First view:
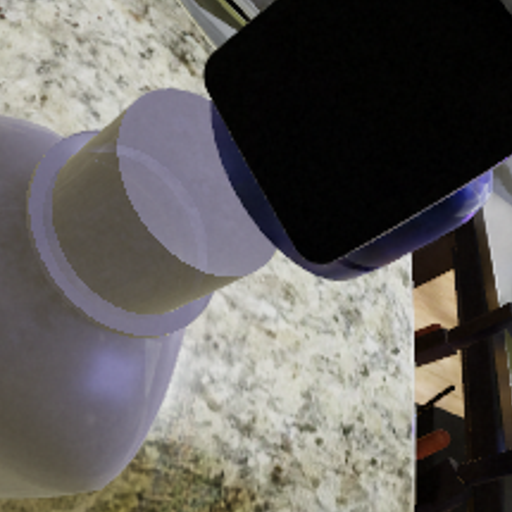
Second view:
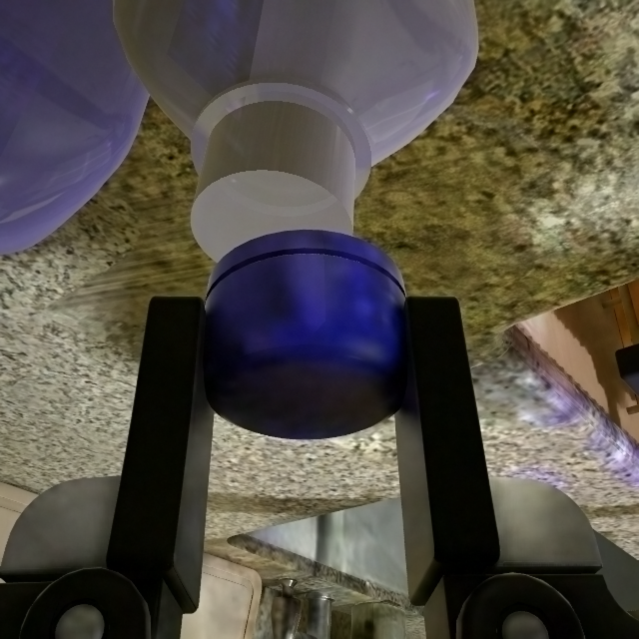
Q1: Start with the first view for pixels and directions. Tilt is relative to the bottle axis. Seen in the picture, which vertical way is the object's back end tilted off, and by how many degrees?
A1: Down, 2°
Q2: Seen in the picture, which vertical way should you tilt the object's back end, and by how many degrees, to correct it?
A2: Up, 2°
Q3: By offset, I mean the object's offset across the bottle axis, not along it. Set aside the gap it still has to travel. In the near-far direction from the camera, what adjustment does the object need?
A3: Move it nearer the camera.
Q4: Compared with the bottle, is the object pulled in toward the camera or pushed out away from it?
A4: Pushed out
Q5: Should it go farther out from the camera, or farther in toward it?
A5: Farther in toward the camera, 5.4 mm.
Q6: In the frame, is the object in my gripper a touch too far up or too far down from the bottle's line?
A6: down
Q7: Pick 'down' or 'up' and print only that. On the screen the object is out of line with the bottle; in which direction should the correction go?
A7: up
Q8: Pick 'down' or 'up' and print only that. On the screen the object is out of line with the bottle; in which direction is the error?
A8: down
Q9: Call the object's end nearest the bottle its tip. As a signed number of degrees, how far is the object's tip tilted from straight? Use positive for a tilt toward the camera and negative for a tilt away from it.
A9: +4°
